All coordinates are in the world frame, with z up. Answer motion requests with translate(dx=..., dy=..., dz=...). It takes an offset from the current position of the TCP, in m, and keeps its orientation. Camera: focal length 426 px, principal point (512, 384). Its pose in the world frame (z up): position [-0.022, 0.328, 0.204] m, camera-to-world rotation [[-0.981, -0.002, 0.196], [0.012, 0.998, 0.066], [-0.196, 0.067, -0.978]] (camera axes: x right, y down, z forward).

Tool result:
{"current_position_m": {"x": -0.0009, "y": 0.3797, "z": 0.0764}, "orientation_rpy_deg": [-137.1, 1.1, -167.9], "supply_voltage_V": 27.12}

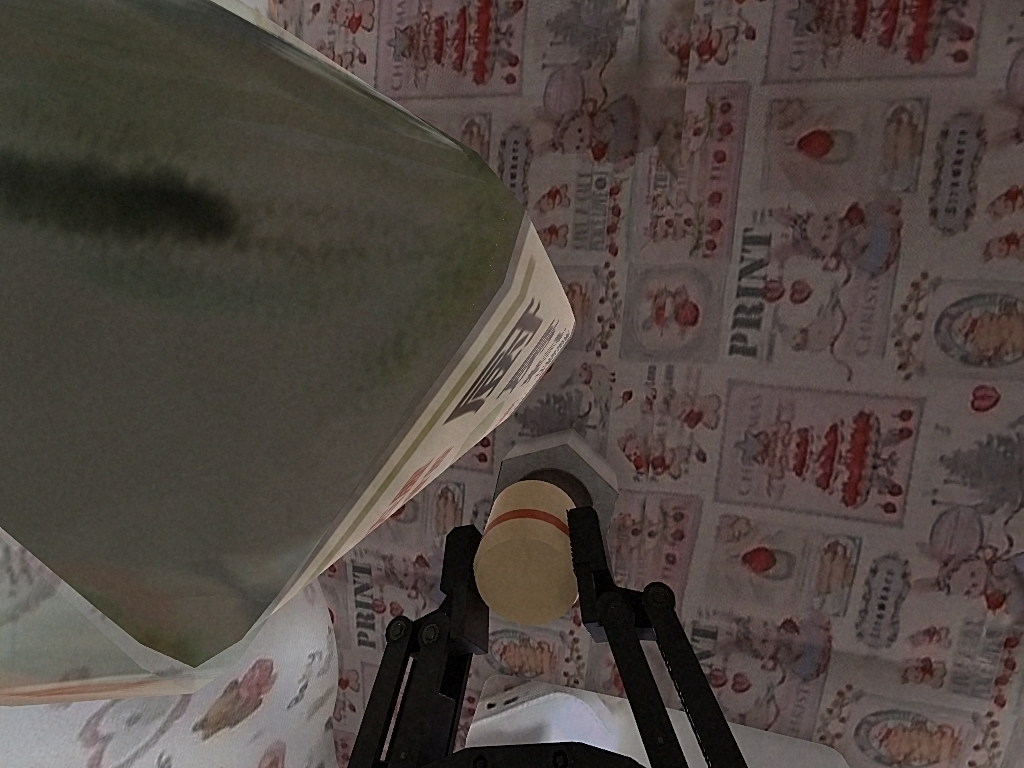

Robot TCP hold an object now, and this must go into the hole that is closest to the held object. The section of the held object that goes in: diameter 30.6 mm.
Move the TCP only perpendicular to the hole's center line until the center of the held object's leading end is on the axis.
translate(dx=-0.0029, dy=0.0051, dz=0.0000)
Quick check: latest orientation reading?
[-137.1, 1.1, -167.9]
